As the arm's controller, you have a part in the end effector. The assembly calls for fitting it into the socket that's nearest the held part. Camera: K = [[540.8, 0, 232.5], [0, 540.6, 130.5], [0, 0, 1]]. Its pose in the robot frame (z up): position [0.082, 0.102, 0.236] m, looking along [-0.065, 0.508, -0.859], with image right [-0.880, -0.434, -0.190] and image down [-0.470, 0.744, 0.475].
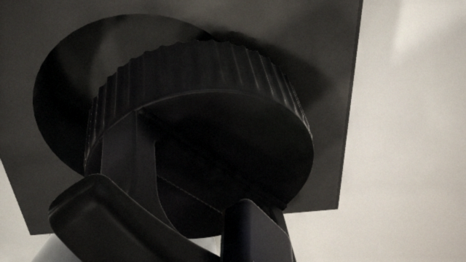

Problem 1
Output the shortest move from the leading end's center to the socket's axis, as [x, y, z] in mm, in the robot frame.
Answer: [14.1, 6.6, 4.5]

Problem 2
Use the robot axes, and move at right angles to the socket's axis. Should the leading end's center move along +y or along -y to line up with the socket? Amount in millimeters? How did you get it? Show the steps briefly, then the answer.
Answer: Move right ≈ -16.2 mm, along [-0.89, -0.36, -0.28]
Move farther from the camera ≈ 0.8 mm, along [-0.34, 0.93, -0.13]
y: -16.2 × -0.36 + 0.8 × 0.93 = 6.6 mm
Answer: +y, 6.6 mm

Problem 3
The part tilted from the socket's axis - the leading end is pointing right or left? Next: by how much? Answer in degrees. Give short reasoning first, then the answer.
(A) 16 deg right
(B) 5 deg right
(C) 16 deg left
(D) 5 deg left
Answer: Leading end at (195, 123)
30 mm back along its center line: (206, 196)
If it were straight, that would be at (198, 186)
The difference has a component of 8.5 px right
At about 3.49 px/mm, that's 8.5 / 3.49 = 2.4 mm
Its rear end leans asin(2.4 / 30) = 5° that way, so its leading end points left
Answer: D

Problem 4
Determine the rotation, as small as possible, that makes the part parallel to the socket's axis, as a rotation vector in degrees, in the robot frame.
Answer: [6, 7, 2]

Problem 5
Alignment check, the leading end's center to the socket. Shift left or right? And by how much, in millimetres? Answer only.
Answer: left, 16.2 mm

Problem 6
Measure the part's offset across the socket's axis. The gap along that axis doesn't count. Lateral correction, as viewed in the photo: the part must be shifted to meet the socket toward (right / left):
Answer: Left

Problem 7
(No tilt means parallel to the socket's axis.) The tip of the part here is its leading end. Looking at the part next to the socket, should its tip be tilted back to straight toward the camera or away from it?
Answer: Its tip should be tilted back away from the camera.

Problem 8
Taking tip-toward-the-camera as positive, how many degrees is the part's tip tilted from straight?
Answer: 8 degrees
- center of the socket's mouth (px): (146, 114)
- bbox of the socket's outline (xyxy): [32, 14, 253, 192]
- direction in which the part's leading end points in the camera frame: [-0.15, -0.72, 0.68]
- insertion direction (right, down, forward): [-0.08, -0.61, 0.79]
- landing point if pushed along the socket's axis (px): (194, 112)
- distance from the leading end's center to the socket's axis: 16.2 mm
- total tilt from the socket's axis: 10 deg
